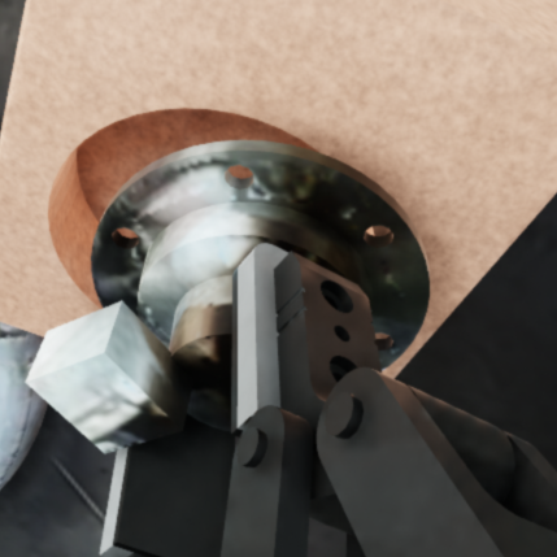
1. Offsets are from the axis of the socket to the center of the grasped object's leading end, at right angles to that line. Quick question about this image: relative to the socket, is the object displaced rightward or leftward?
It's displaced rightward.

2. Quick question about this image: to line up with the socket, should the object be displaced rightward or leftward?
It should be displaced leftward.

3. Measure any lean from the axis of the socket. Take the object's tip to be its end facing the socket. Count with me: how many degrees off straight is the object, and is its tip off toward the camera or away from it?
2 degrees, away from the camera.

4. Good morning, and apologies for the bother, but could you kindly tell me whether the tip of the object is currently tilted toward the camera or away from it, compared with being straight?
Away

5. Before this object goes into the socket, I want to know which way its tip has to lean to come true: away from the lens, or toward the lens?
Toward the lens

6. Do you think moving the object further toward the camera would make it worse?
Yes
